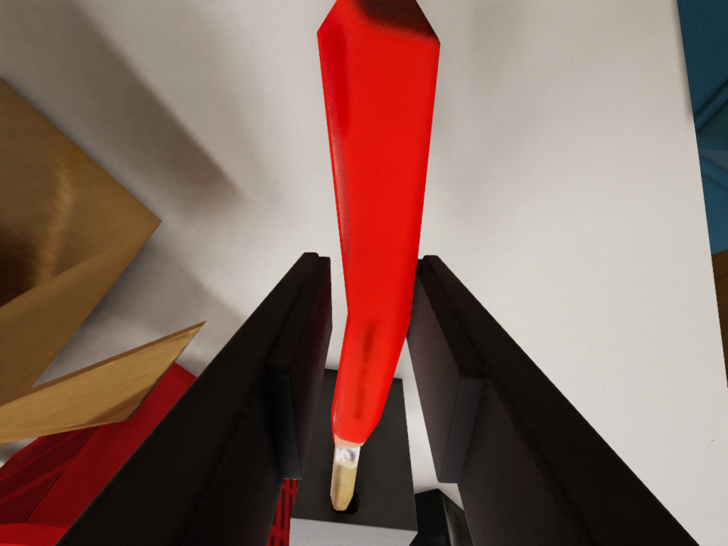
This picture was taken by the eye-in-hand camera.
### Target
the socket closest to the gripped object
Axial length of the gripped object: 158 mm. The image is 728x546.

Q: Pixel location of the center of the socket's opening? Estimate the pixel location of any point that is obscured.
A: (345, 501)
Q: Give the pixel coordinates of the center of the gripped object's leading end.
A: (340, 505)
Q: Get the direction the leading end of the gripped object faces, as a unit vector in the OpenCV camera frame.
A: [-0.09, 0.91, 0.40]
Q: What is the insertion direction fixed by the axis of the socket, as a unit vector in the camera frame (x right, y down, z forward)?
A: [-0.16, 0.85, 0.51]
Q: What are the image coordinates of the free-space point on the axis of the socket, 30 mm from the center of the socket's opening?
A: (355, 466)
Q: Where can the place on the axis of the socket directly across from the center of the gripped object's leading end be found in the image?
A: (345, 499)
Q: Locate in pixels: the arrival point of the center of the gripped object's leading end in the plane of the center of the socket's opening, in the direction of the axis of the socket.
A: (339, 506)
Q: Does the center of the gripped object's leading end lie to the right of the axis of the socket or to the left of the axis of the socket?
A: Left
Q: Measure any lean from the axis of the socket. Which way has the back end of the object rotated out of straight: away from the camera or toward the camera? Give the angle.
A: Away from the camera, 6°
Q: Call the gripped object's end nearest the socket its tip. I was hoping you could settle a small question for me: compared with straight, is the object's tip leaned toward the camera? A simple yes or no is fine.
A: Yes
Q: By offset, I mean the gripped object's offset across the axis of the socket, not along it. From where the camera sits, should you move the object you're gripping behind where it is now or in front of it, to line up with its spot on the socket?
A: Behind
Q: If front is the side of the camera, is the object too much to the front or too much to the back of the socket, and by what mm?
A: Too much to the front, 2.4 mm.
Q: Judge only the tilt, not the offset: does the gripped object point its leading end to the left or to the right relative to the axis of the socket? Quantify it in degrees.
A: 5 degrees right
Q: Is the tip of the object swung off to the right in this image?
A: Yes.
